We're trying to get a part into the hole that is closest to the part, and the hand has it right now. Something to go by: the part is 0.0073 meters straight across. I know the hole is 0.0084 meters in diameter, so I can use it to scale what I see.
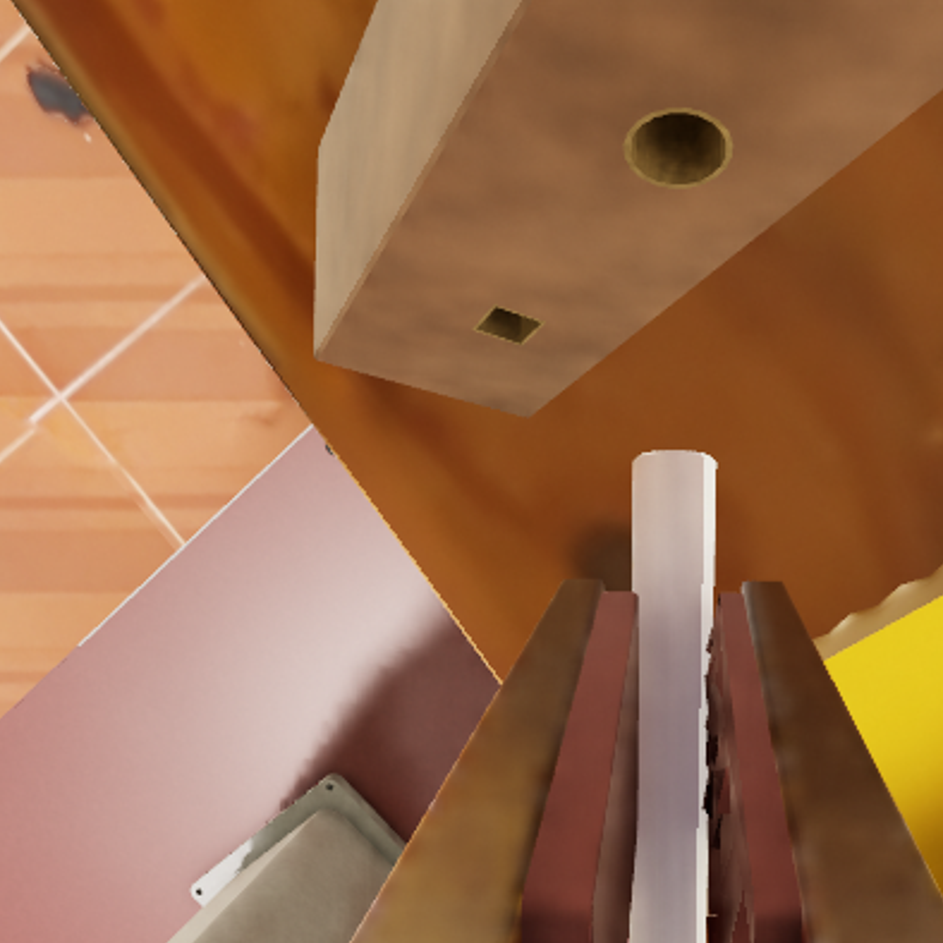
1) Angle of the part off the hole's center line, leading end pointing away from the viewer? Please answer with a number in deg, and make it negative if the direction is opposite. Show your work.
If it were straight, the part would be seen about 69° from end-on
It's seen about 80° from end-on
Its rear end leans 80 - 69 = 11° away from the viewer, so its leading end points toward the viewer
=> -11

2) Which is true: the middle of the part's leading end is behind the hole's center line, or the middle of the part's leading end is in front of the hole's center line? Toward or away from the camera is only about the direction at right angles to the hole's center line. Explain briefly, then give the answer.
Leading end at (674,457), hole at (678,150)
Gap along the axis ≈ 26.4 mm
Pushed straight in, it lands at (675,164)
Its miss has a component of 13.2 px away from the viewer
Scale that way ≈ 8.33 px/mm
Offset = 13.2 / 8.33 = 1.6 mm
=> behind

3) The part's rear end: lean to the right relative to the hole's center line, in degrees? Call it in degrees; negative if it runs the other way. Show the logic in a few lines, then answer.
Leading end at (674,457)
30 mm back along its center line: (669,793)
If it were straight, that would be at (672,800)
The difference has a component of 3.3 px to the left
At about 11.17 px/mm, that's 3.3 / 11.17 = 0.3 mm
Its rear end leans asin(0.3 / 30) = 1° that way, so its leading end points to the right
=> -1

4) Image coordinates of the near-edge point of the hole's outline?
(678,112)

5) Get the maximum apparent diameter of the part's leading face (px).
83

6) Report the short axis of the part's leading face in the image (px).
15

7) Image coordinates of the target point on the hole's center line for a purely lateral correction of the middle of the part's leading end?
(676,450)

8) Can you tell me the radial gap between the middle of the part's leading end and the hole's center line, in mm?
1.6

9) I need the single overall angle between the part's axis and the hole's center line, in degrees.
12
